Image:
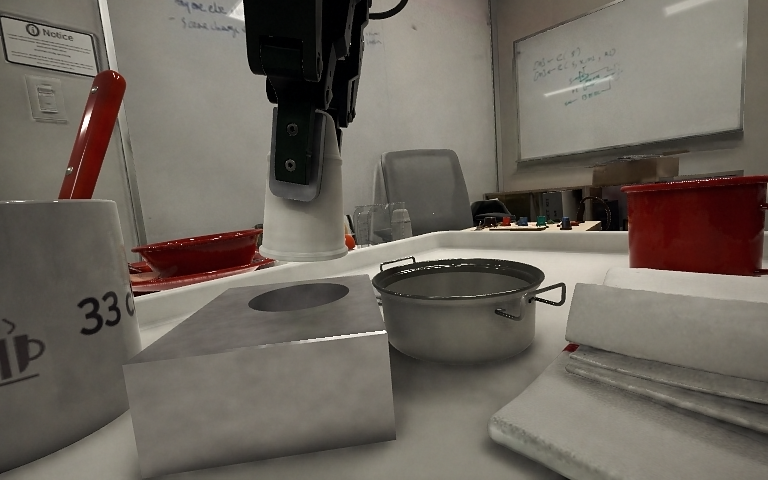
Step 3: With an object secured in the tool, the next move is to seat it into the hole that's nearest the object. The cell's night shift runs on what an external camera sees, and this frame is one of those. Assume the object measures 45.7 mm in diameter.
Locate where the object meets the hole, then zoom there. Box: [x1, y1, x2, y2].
[200, 130, 420, 350]
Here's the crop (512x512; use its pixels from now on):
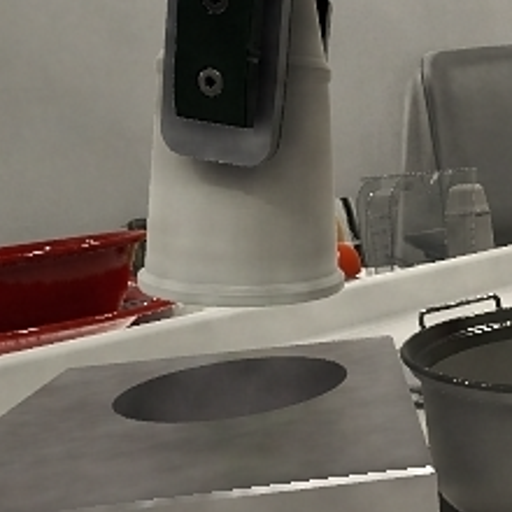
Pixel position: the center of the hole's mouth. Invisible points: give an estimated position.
(233, 385)
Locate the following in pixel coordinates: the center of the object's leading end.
(244, 283)
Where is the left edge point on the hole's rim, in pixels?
(113, 402)
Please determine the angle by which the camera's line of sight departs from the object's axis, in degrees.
78°
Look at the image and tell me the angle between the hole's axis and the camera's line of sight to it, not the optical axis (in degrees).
76°
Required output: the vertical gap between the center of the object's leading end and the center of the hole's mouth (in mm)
20.7 mm
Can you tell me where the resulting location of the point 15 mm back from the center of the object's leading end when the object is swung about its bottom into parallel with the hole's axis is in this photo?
(237, 218)
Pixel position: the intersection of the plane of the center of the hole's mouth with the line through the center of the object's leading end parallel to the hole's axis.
(253, 372)
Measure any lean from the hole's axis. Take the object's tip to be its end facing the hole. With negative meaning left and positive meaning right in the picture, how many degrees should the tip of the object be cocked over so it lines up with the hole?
6°
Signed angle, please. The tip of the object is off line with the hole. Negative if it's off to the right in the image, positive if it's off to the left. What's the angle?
6°
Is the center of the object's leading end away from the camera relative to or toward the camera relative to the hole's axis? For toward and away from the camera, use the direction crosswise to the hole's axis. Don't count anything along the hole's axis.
away
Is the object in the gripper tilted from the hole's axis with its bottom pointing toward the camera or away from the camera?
away
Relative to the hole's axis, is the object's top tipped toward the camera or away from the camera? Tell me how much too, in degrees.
toward, 5°
